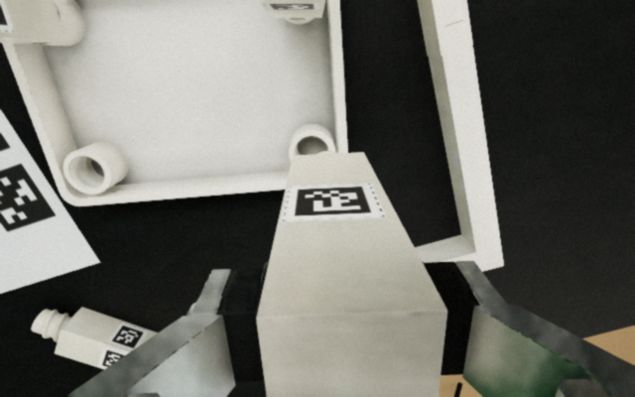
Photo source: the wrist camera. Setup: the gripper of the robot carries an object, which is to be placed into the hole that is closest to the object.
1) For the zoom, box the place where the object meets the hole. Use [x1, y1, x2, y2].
[240, 70, 440, 270]
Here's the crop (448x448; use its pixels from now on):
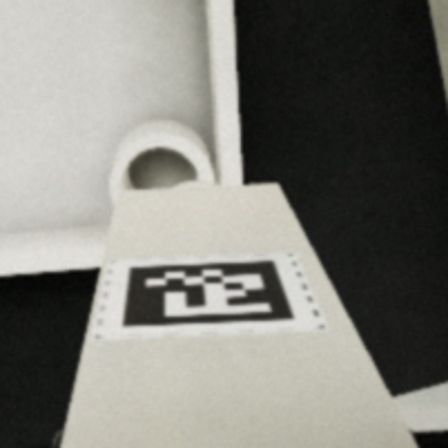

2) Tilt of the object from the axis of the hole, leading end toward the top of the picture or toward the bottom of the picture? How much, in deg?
Down, 0.2°

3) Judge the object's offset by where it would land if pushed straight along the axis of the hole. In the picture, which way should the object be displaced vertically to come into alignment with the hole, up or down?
Down

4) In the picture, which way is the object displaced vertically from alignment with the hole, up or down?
Up

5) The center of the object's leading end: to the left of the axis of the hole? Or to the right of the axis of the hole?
Right

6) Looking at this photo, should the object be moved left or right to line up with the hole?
It should be moved left.
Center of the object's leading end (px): [196, 223]
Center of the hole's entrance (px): [160, 186]
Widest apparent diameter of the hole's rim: 78 px
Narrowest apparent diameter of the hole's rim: 76 px
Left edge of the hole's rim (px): [121, 186]
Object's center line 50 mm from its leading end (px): [206, 312]
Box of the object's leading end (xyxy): [151, 179, 241, 265]
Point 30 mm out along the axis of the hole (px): [159, 213]
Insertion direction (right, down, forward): [-0.01, -0.37, 0.93]

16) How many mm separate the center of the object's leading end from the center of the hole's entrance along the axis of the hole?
Unclear when looking along the axis: probably 65 to 91 mm. A side view would settle it.
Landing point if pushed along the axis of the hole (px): [188, 156]
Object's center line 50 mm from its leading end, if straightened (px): [206, 312]
